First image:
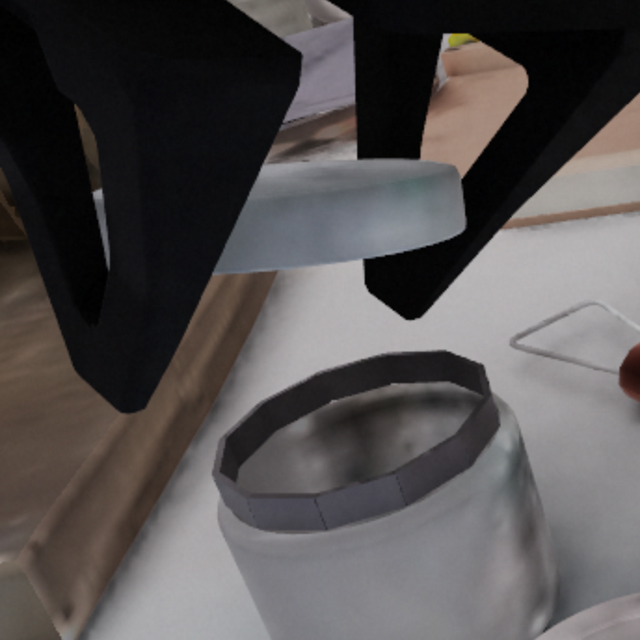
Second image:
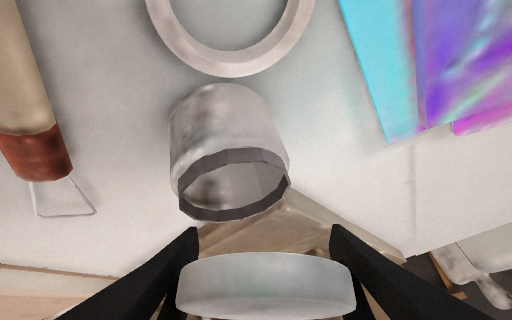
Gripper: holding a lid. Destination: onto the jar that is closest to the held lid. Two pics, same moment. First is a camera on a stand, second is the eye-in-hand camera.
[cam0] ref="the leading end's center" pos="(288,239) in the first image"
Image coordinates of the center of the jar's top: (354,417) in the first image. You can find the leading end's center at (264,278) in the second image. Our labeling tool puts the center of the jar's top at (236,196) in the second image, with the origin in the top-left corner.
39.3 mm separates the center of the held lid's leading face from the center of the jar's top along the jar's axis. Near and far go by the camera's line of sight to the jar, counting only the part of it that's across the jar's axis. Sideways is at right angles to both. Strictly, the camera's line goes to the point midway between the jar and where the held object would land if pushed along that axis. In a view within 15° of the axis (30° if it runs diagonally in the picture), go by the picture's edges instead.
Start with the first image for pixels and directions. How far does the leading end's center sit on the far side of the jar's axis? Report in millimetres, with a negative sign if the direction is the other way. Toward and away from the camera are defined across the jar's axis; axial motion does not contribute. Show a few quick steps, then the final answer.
The first image: leading end at (288,239), jar at (354,417)
The second image: leading end at (264,278), jar at (236,196)
Let g be the gap along the axis, d the offset away from the first image's camera, and s the offset to the right in the first image
s ≈ -0.1 mm
In the first image it looks 32.8 mm out along the axis: 0.9 g + 0.43 d = 32.8
In the second image it looks 3.6 mm across the axis (right is positive): -0.59 d - 0.8 s = 3.6
Solving: g = 39.3 mm, d = -6.0 mm
So: -6.0

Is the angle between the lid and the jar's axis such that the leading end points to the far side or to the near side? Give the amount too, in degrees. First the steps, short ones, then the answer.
If it were straight, the lid would be seen about 73° from end-on
It's seen about 82° from end-on
Its tail end leans 82 - 73 = 9° to the far side, so its leading end points to the near side
So: 9 degrees to the near side

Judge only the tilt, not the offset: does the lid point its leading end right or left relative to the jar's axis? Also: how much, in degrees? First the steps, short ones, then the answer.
Leading end at (288,239)
10 mm back along its center line: (279,182)
If it were straight, that would be at (268,185)
The difference has a component of 12.1 px right
At about 6.16 px/mm, that's 12.1 / 6.16 = 2.0 mm
Its tail end leans asin(2.0 / 10) = 12° that way, so its leading end points left
So: 12 degrees left
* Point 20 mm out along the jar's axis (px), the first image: (320,326)
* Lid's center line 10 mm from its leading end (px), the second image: (264,309)
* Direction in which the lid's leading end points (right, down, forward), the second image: [0.01, -0.79, 0.61]
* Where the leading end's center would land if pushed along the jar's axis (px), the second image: (243,189)
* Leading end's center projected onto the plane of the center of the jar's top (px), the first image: (358,430)
